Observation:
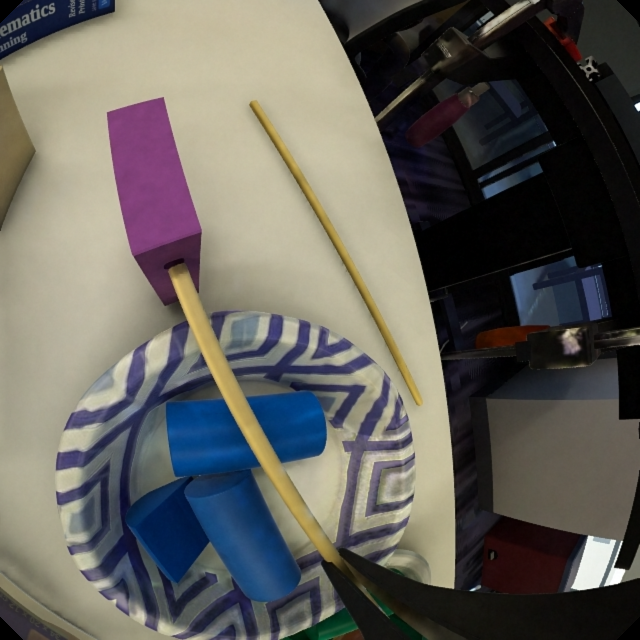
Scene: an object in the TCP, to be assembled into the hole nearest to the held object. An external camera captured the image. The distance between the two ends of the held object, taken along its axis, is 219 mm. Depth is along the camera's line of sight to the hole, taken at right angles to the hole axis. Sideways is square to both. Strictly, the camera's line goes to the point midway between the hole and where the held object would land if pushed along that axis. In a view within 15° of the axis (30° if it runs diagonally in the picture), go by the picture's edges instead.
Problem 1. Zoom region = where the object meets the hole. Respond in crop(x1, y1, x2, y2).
crop(110, 210, 260, 360)
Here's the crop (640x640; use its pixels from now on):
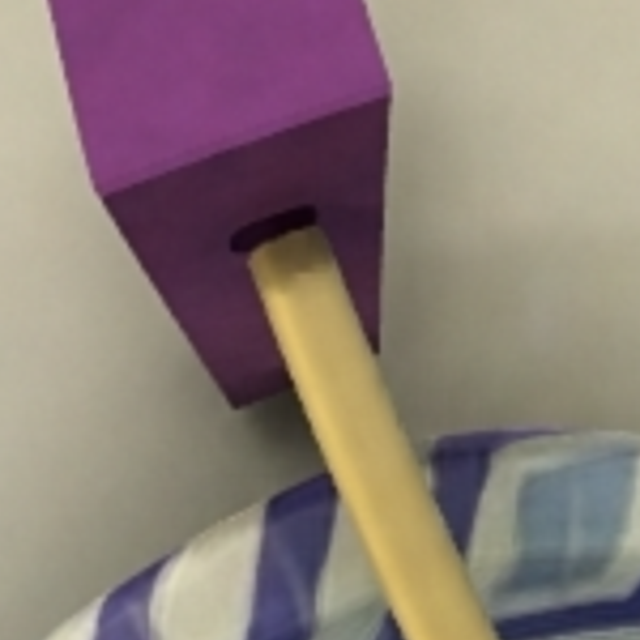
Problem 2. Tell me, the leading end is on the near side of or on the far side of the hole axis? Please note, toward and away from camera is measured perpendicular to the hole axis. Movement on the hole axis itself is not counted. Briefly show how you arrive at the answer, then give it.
Leading end at (285, 245), hole at (273, 230)
Gap along the axis ≈ 2.4 mm
Pushed straight in, it lands at (273, 210)
Its miss has a component of 18.1 px to the near side
Scale that way ≈ 4.78 px/mm
Offset = 18.1 / 4.78 = 3.8 mm
=> near side
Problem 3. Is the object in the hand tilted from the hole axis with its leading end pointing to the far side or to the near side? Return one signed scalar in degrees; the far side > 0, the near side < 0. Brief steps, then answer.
Leading end at (285, 245)
10 mm back along its center line: (343, 393)
If it were straight, that would be at (337, 396)
The difference has a component of 0.8 px to the near side
At about 2.79 px/mm, that's 0.8 / 2.79 = 0.3 mm
Its tail end leans asin(0.3 / 10) = 2° that way, so its leading end points to the far side
=> 2
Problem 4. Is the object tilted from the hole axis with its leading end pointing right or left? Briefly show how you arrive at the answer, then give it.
Leading end at (285, 245)
10 mm back along its center line: (343, 393)
If it were straight, that would be at (337, 396)
The difference has a component of 6.2 px right
At about 16.32 px/mm, that's 6.2 / 16.32 = 0.4 mm
Its tail end leans asin(0.4 / 10) = 2° that way, so its leading end points left
=> left
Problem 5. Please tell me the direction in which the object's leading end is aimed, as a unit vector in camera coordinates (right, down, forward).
[-0.42, -0.91, -0.04]
